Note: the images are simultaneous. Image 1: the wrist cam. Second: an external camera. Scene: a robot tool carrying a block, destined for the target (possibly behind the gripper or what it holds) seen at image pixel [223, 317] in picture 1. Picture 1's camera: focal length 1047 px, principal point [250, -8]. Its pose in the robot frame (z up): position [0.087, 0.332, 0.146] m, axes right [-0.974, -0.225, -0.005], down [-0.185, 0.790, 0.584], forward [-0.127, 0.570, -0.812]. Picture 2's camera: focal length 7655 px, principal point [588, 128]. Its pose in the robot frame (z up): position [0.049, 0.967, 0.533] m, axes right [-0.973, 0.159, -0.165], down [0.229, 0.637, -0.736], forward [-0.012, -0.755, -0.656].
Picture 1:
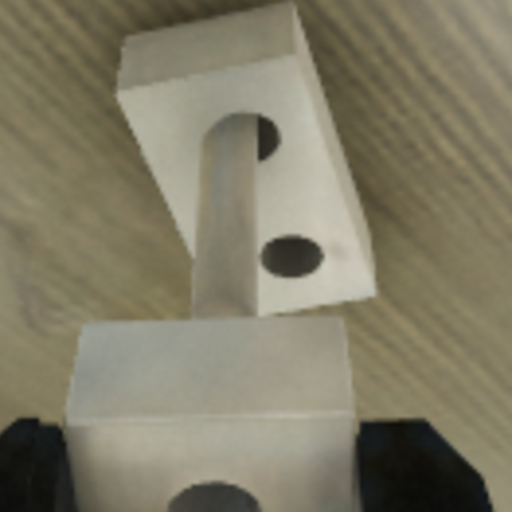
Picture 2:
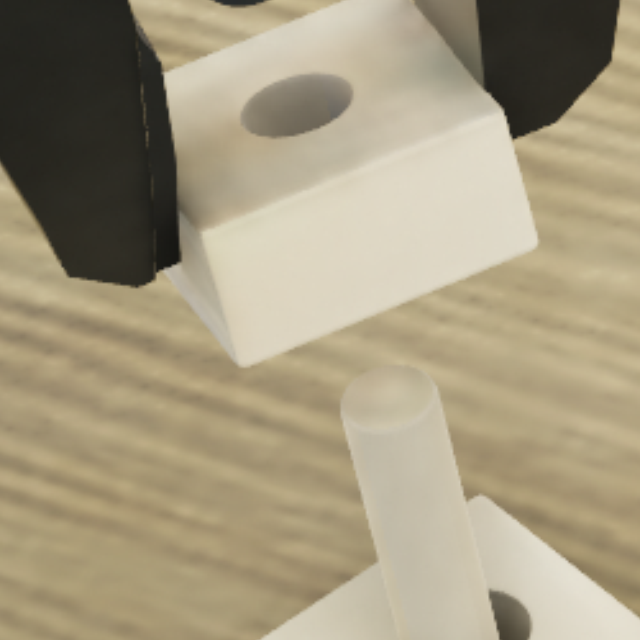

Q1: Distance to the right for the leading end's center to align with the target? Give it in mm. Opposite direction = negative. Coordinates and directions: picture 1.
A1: 0.3
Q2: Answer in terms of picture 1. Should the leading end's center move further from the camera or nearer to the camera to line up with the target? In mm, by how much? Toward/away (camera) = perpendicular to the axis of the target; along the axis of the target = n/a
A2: 4.0 mm further
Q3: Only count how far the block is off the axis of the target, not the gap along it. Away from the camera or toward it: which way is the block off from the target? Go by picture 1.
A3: toward
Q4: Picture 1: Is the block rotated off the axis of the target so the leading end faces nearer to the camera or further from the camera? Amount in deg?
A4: 10.6° further
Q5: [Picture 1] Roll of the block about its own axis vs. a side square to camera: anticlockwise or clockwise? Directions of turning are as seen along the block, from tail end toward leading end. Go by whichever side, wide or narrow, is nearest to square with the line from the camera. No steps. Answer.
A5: anticlockwise
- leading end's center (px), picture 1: [218, 408]
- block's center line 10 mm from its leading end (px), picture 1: [216, 478]
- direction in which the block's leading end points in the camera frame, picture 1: [-0.01, -0.42, 0.91]
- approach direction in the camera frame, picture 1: [0.01, -0.58, 0.81]
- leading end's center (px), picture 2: [337, 242]
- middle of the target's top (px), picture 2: [386, 395]
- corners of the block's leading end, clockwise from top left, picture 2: [133, 236], [431, 114], [546, 248], [238, 376]
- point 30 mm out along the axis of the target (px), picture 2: [325, 154]
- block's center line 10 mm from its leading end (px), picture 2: [311, 150]
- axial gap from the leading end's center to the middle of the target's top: 16.2 mm
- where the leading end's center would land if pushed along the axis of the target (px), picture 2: [370, 370]
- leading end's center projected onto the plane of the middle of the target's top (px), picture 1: [222, 299]
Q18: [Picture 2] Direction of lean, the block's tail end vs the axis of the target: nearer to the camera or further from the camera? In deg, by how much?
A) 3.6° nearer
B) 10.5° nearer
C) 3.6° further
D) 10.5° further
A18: D
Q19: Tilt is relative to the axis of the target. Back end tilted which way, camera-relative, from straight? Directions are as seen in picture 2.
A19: Away from the camera.
